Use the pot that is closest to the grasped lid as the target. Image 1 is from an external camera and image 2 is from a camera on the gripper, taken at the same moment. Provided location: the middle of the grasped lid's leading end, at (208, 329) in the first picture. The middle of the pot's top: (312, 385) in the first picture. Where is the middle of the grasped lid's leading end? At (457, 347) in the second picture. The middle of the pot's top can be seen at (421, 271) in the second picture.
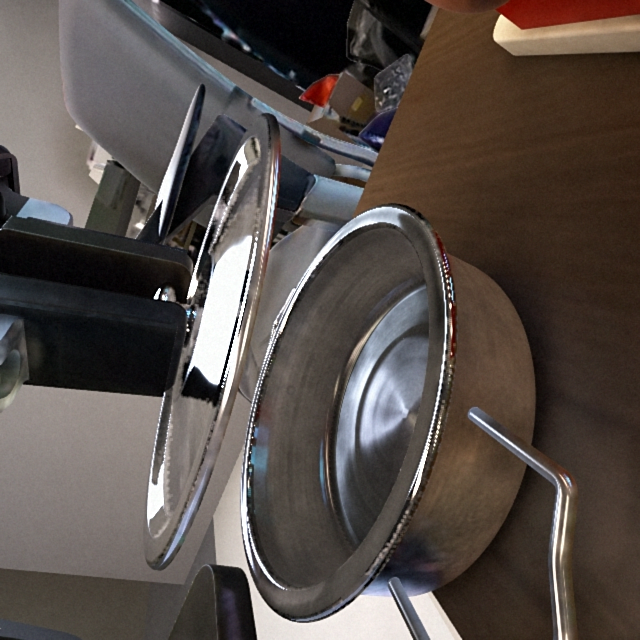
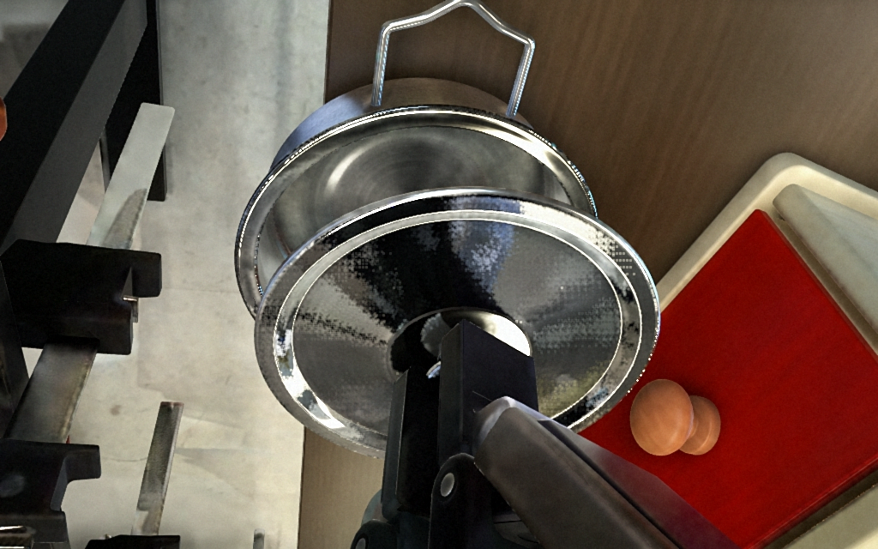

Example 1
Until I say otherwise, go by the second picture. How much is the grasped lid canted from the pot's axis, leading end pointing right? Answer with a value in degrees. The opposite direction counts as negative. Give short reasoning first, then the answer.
Leading end at (457, 347)
10 mm back along its center line: (460, 379)
If it were straight, that would be at (464, 378)
The difference has a component of 3.5 px left
At about 4.26 px/mm, that's 3.5 / 4.26 = 0.8 mm
Its tail end leans asin(0.8 / 10) = 5° that way, so its leading end points right
Final answer: 5
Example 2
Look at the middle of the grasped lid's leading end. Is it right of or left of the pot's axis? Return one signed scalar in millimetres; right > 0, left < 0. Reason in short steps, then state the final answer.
Leading end at (457, 347), pot at (421, 271)
Gap along the axis ≈ 29.6 mm
Pushed straight on, it lands at (441, 268)
Its miss has a component of 20.3 px right
Scale that way ≈ 3.62 px/mm
Offset = 20.3 / 3.62 = 5.6 mm
Final answer: 5.6
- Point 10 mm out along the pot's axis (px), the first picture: (277, 375)
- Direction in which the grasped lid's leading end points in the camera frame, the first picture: [0.90, 0.24, 0.37]
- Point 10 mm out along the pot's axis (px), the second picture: (425, 295)
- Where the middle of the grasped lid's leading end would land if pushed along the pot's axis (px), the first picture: (318, 364)
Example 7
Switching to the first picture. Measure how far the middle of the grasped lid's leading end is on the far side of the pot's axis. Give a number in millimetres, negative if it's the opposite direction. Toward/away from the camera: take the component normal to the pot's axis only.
-0.1
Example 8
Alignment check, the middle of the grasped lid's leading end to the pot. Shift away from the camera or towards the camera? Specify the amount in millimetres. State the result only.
0.1 mm away
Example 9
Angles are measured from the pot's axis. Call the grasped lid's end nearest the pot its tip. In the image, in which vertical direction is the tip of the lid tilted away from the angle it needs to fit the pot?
Up
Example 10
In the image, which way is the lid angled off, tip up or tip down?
Tip up
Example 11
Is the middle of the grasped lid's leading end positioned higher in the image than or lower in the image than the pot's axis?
Higher
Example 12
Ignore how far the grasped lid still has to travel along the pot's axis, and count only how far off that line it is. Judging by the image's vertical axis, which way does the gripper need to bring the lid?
Down
